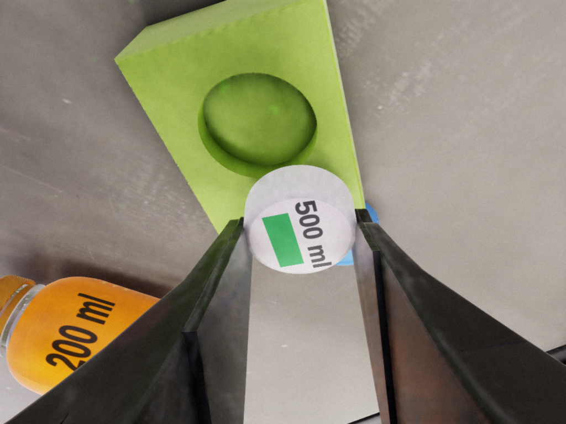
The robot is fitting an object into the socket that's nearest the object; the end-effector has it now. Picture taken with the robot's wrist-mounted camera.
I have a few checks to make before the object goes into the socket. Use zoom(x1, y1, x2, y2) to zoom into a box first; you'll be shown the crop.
zoom(170, 70, 470, 370)
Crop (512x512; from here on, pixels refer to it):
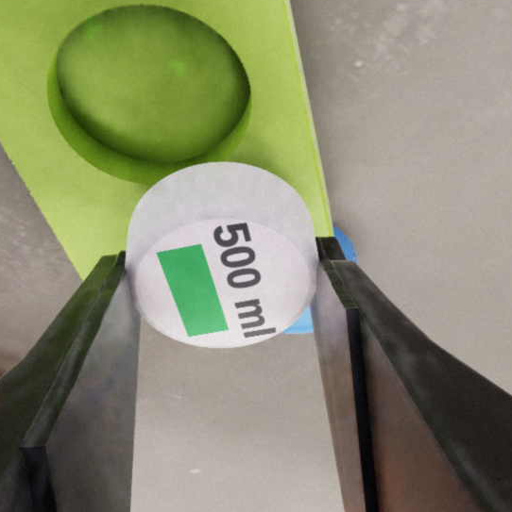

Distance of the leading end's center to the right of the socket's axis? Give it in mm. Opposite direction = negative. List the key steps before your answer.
Leading end at (220, 240), socket at (149, 104)
Gap along the axis ≈ 14.0 mm
Pushed straight in, it lands at (222, 190)
Its miss has a component of 82.0 px to the right
Scale that way ≈ 5.44 px/mm
Offset = 82.0 / 5.44 = 15.1 mm
Final answer: 15.1

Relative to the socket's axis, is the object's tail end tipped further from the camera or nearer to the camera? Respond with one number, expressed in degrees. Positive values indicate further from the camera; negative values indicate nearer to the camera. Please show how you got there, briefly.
If it were straight, the object would be seen about 43° from end-on
It's seen about 39° from end-on
Its tail end leans 43 - 39 = 4° nearer to the camera, so its leading end points further from the camera
Final answer: -4

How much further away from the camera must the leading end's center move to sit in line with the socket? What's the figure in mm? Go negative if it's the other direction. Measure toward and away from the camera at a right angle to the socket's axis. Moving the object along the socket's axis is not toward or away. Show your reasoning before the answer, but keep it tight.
Leading end at (220, 240), socket at (149, 104)
Gap along the axis ≈ 14.0 mm
Pushed straight in, it lands at (222, 190)
Its miss has a component of 77.1 px further from the camera
Scale that way ≈ 4.47 px/mm
Offset = 77.1 / 4.47 = 17.2 mm
Final answer: -17.2

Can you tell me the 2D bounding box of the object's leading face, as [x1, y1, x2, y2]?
[127, 161, 312, 305]

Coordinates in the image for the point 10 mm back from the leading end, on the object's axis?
(221, 278)

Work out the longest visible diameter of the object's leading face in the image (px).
185

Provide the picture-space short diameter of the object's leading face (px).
143

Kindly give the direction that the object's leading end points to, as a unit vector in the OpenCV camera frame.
[0.01, -0.63, 0.78]

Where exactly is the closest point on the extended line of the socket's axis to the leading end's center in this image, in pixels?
(139, 151)

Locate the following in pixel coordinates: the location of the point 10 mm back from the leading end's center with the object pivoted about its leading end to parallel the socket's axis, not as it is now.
(218, 281)
